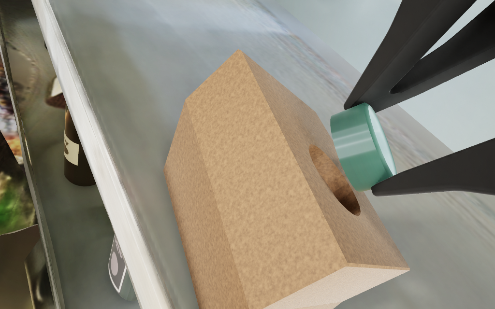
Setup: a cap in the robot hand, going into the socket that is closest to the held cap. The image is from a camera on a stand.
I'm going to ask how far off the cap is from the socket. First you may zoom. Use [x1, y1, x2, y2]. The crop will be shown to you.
[240, 80, 400, 240]
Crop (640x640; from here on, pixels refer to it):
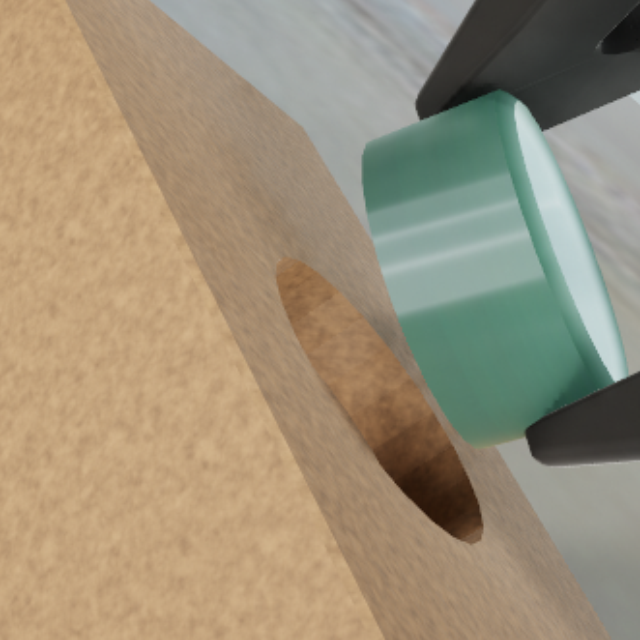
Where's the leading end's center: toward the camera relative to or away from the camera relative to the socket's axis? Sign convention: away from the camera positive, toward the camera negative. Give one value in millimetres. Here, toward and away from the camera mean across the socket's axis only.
-1
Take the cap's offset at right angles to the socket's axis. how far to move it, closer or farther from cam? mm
farther, 1 mm
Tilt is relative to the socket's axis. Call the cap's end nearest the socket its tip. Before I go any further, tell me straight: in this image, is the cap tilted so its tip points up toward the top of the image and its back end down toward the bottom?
Yes
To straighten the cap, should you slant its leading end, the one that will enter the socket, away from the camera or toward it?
toward
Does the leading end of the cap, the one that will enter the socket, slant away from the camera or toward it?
away
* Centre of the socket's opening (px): [380, 394]
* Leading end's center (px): [430, 291]
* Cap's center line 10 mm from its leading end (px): [548, 252]
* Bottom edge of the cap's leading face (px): [488, 446]
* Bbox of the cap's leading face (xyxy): [361, 138, 493, 449]
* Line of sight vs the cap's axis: 78 degrees
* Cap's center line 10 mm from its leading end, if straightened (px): [533, 222]
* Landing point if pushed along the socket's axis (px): [344, 348]
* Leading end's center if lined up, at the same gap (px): [467, 338]
